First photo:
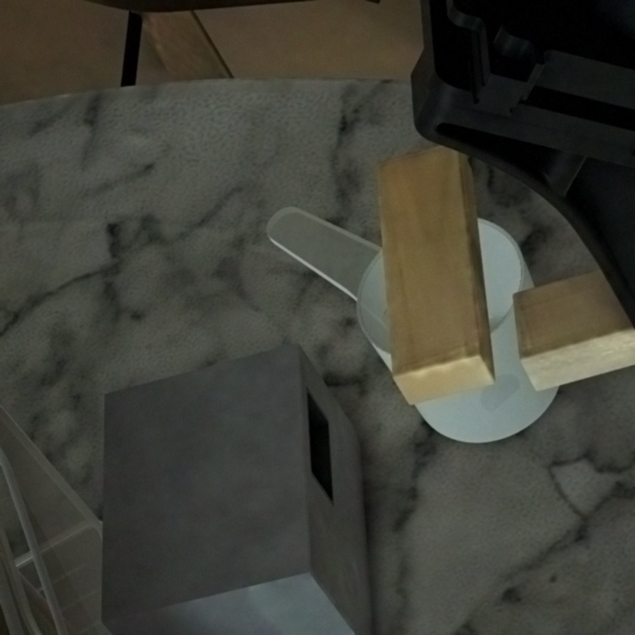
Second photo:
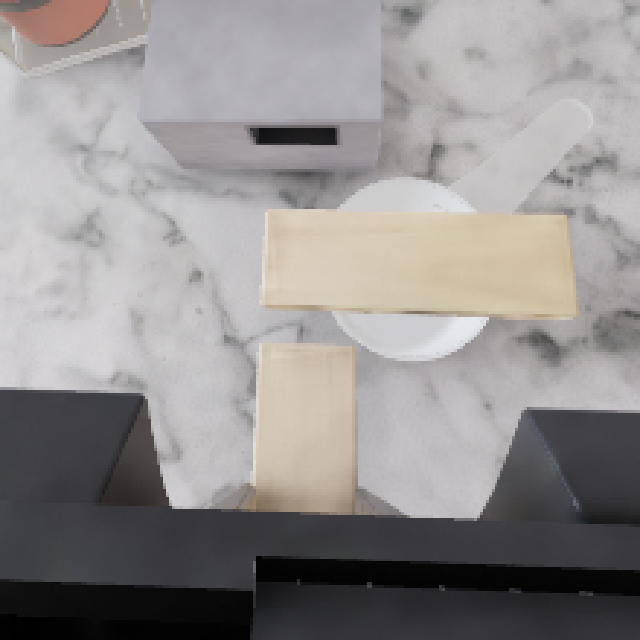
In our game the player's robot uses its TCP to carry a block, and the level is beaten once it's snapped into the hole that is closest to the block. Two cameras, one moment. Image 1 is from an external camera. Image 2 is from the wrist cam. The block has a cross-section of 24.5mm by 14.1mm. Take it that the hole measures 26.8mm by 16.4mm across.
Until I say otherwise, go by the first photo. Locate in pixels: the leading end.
(523, 342)

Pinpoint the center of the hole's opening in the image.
(320, 446)

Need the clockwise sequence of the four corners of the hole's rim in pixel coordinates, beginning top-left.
(307, 391), (328, 422), (332, 502), (311, 471)

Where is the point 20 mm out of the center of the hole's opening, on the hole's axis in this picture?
(388, 429)

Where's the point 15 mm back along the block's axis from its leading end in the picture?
(577, 327)

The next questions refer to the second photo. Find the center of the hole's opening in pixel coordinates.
(294, 136)

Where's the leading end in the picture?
(307, 345)

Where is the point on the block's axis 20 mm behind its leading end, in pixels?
(305, 429)

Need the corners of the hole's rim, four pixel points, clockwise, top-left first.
(248, 127), (335, 127), (337, 145), (256, 144)

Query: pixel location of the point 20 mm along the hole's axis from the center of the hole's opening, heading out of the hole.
(292, 197)

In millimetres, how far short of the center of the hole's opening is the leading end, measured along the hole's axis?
63.2 mm

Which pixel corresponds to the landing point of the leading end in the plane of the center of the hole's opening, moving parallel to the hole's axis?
(313, 121)

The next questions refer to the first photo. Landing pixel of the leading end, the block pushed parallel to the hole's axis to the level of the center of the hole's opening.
(301, 400)

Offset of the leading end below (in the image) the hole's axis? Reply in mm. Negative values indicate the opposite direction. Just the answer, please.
-13.5

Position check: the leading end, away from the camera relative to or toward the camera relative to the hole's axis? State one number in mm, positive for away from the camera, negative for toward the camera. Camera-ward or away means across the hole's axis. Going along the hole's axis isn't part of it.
-6.4

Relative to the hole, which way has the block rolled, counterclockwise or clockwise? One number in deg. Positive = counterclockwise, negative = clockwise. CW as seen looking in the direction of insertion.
-5

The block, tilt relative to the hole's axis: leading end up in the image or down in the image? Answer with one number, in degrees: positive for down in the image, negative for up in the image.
1

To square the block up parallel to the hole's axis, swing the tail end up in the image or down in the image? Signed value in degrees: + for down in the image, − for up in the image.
1

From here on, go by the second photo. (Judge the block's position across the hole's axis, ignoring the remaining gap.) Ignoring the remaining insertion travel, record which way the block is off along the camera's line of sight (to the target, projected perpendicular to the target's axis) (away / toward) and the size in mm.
Toward, 13.8 mm

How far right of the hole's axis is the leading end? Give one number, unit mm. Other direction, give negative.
5.7

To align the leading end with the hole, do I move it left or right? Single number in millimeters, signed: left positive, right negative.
5.7
